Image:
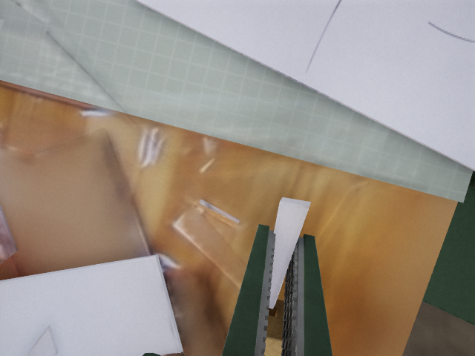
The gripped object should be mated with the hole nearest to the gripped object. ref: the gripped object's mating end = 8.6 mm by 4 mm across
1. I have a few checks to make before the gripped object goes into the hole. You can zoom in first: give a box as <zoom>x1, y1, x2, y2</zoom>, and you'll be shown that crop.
<zoom>210, 240, 310, 340</zoom>
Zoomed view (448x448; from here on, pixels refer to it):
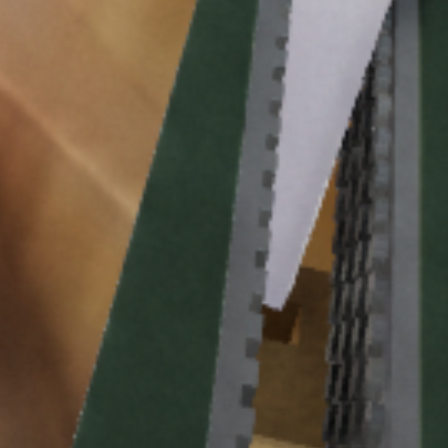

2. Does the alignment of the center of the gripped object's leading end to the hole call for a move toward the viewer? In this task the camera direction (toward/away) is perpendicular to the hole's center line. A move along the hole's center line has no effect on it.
yes

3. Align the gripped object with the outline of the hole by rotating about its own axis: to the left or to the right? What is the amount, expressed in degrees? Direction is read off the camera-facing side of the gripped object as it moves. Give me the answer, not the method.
right, 14°

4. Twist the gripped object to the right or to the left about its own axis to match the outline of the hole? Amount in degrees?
right, 14°

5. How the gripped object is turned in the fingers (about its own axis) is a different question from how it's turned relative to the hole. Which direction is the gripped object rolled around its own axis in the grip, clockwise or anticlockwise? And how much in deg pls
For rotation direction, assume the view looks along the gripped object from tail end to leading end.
clockwise, 14°

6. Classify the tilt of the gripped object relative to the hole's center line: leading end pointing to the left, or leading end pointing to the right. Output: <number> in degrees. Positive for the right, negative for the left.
1

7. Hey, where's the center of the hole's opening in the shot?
(249, 312)

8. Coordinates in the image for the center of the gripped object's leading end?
(256, 290)

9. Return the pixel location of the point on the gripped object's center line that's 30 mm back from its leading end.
(317, 53)

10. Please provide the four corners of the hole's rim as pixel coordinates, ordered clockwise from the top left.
(201, 280), (301, 303), (298, 346), (196, 322)

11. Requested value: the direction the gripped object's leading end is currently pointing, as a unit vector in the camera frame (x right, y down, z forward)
[-0.16, 0.88, 0.44]

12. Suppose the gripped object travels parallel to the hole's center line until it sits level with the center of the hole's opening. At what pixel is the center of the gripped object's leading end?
(255, 296)

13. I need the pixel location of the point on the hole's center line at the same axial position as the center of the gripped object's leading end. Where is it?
(251, 307)

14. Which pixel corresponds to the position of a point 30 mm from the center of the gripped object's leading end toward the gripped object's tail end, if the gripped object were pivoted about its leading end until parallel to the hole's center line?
(322, 56)
